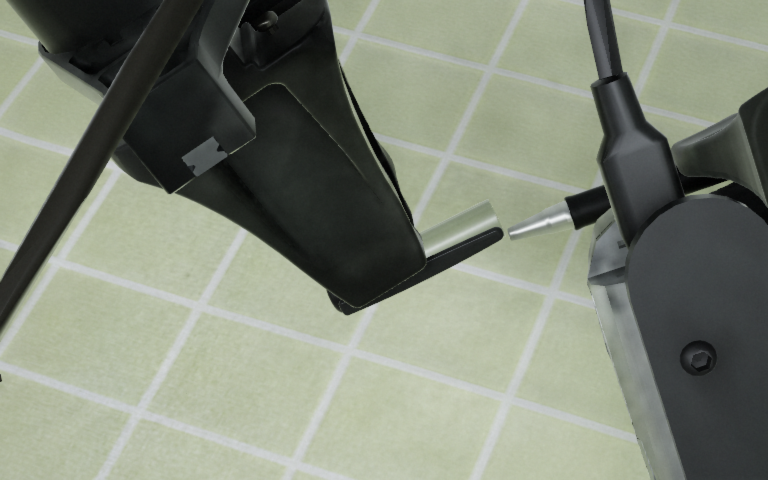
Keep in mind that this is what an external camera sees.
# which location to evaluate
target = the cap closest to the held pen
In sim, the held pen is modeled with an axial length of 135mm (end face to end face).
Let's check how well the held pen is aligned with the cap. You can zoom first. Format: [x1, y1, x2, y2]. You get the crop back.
[460, 140, 610, 290]
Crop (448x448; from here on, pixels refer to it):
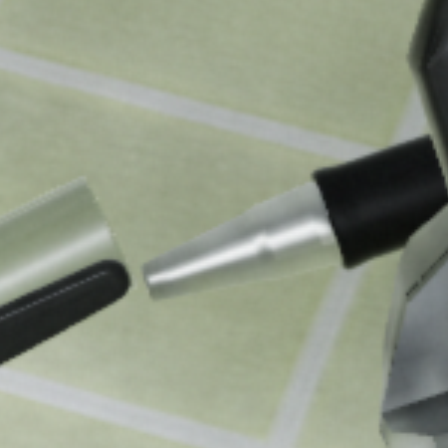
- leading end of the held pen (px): [145, 283]
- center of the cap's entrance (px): [110, 230]
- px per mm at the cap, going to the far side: 0.3
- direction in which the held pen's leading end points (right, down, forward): [-0.95, 0.32, 0.05]
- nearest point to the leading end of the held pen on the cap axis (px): [116, 227]
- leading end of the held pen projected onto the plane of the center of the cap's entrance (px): [140, 286]

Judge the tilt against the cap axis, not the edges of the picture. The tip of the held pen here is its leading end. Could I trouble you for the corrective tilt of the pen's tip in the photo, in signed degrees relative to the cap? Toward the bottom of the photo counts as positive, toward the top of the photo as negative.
+7°

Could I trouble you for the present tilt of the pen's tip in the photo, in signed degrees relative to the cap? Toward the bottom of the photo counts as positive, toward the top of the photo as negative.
-7°
